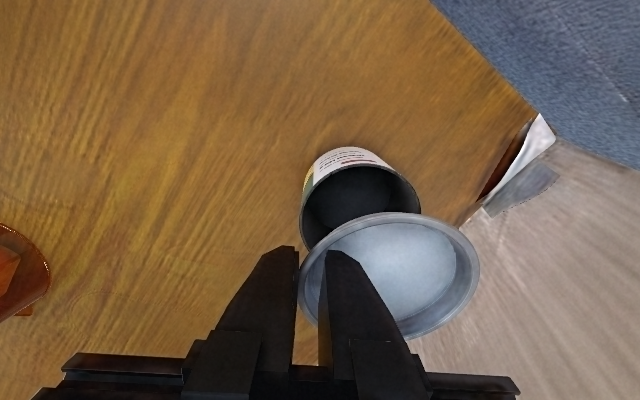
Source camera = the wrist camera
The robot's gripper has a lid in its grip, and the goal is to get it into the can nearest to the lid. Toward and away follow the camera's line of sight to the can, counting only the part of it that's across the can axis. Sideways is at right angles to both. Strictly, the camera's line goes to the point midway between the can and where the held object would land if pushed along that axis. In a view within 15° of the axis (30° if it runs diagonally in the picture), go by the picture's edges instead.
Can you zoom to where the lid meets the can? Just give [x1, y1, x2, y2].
[220, 130, 490, 400]
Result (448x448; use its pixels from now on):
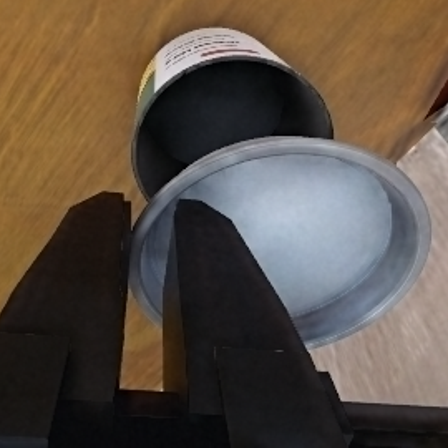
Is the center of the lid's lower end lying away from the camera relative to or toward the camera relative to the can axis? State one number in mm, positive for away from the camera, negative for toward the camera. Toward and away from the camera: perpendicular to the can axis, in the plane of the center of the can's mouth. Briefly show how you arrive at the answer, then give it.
Leading end at (267, 239), can at (232, 155)
Gap along the axis ≈ 35.7 mm
Pushed straight in, it lands at (239, 168)
Its miss has a component of 14.8 px away from the camera
Scale that way ≈ 2.74 px/mm
Offset = 14.8 / 2.74 = 5.4 mm
Answer: 5.4
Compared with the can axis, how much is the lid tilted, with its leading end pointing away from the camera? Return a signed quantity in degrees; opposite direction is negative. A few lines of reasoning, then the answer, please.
If it were straight, the lid would be seen about 41° from end-on
It's seen about 48° from end-on
Its tail end leans 48 - 41 = 7° away from the camera, so its leading end points toward the camera
Answer: -7
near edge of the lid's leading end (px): (228, 144)
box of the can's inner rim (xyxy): [135, 60, 329, 235]
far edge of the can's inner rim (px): (261, 229)
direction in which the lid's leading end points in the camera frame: [-0.02, -0.48, 0.88]
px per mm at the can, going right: 3.1
